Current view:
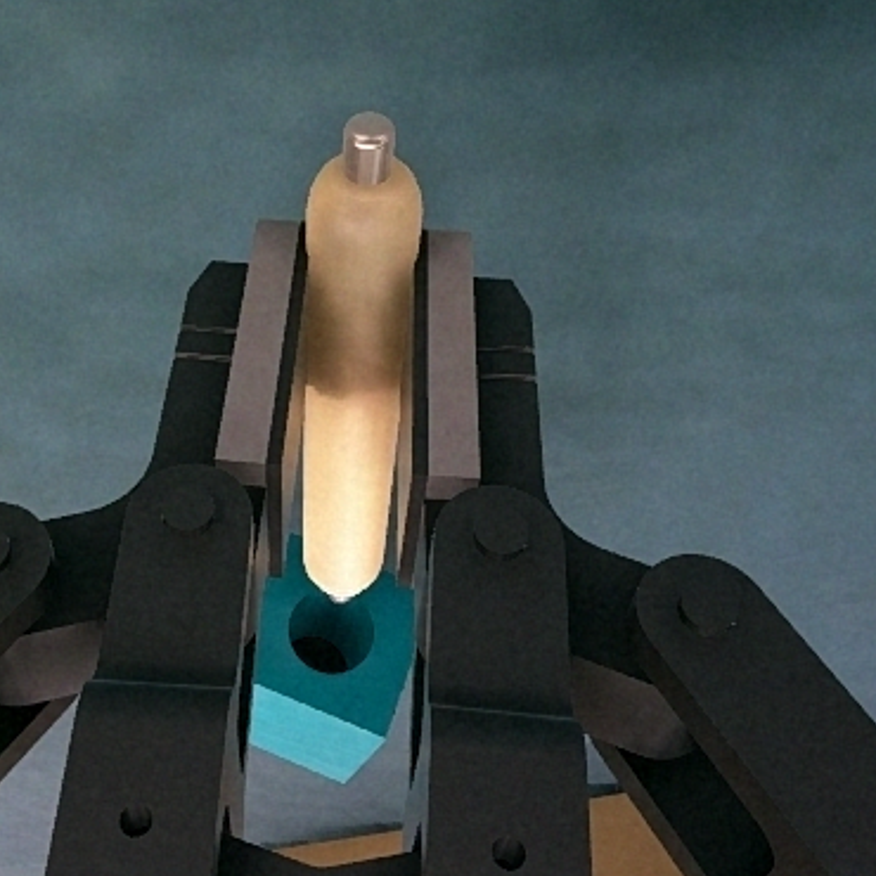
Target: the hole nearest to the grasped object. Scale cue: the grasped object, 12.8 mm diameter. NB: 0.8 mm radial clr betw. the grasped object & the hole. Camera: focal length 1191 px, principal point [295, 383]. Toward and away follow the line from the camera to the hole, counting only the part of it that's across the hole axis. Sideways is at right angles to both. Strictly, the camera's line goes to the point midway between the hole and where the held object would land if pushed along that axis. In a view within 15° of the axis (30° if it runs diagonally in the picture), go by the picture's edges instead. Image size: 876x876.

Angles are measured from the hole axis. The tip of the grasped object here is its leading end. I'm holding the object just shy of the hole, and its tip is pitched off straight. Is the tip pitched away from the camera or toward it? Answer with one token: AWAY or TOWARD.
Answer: TOWARD
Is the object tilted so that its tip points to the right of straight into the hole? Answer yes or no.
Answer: yes
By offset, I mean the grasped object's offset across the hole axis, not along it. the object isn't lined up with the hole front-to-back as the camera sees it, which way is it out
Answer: back, away from the camera
